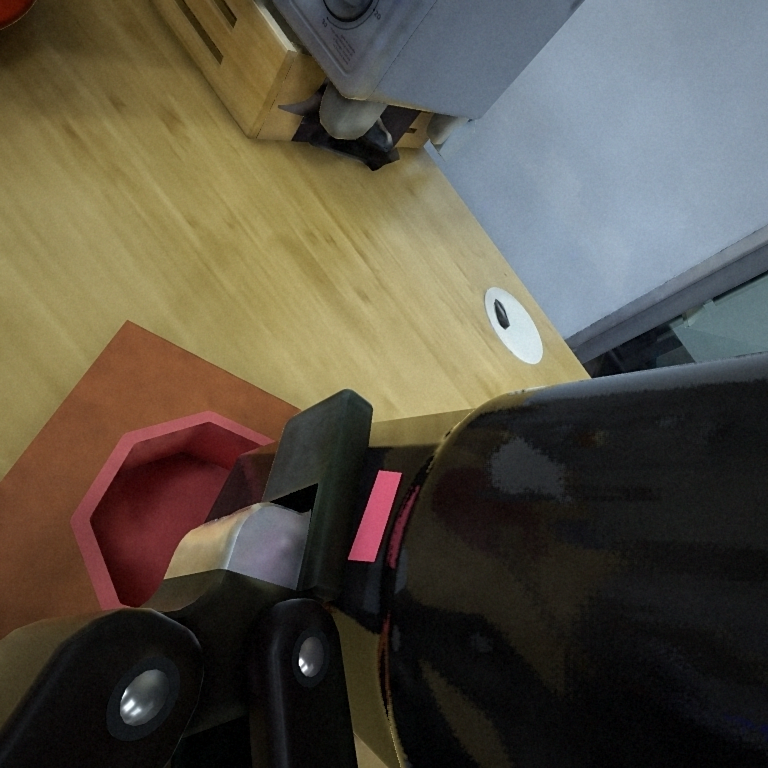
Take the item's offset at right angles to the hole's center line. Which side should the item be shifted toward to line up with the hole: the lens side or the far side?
the lens side
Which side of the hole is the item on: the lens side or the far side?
the far side
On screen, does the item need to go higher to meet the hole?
Yes
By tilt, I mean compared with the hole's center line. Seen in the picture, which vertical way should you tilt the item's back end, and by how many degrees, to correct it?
Up, 20°
